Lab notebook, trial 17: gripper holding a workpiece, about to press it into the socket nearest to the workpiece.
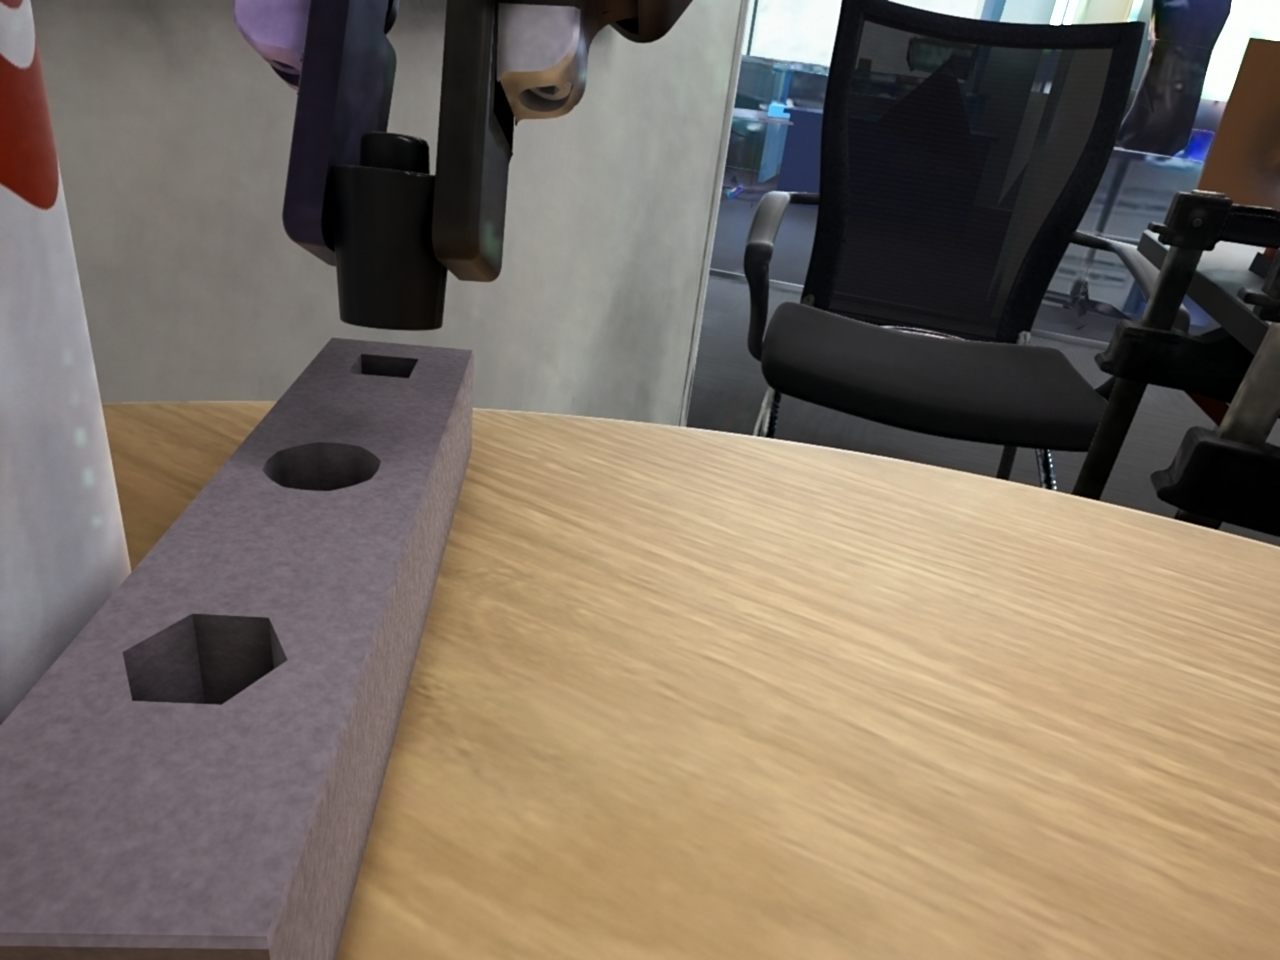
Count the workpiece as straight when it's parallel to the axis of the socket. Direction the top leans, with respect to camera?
Away from the camera.

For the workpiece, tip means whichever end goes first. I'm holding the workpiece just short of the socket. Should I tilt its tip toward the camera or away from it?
Away from the camera.

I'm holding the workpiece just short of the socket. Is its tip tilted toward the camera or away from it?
Toward the camera.

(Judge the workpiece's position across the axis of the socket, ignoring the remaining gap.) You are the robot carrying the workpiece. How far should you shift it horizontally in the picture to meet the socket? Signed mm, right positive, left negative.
-11.4 mm

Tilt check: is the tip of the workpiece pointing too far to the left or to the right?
left
